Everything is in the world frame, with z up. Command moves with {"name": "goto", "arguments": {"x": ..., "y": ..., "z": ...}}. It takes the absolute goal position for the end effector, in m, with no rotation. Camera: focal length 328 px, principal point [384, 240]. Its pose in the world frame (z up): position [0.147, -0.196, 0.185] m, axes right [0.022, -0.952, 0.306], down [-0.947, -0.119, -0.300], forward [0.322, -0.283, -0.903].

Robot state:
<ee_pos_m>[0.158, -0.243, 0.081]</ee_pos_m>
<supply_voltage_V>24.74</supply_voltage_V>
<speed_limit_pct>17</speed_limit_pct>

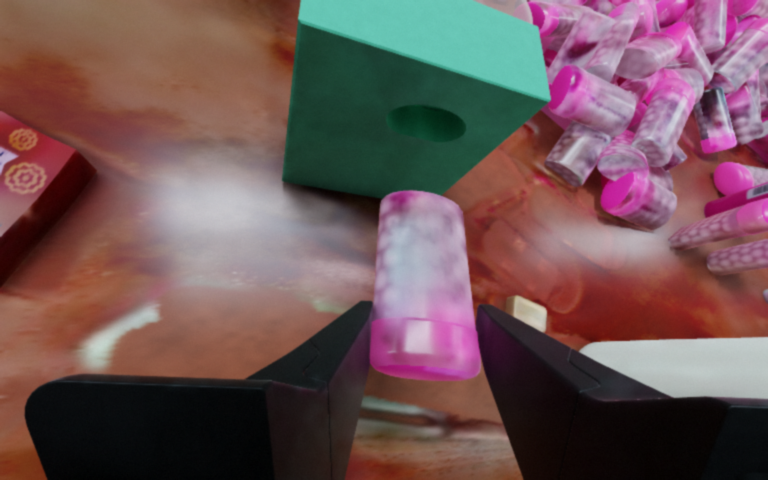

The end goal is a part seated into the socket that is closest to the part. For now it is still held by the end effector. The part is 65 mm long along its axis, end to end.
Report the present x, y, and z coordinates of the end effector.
[0.158, -0.243, 0.081]

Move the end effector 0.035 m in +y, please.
{"name": "goto", "arguments": {"x": 0.158, "y": -0.208, "z": 0.081}}
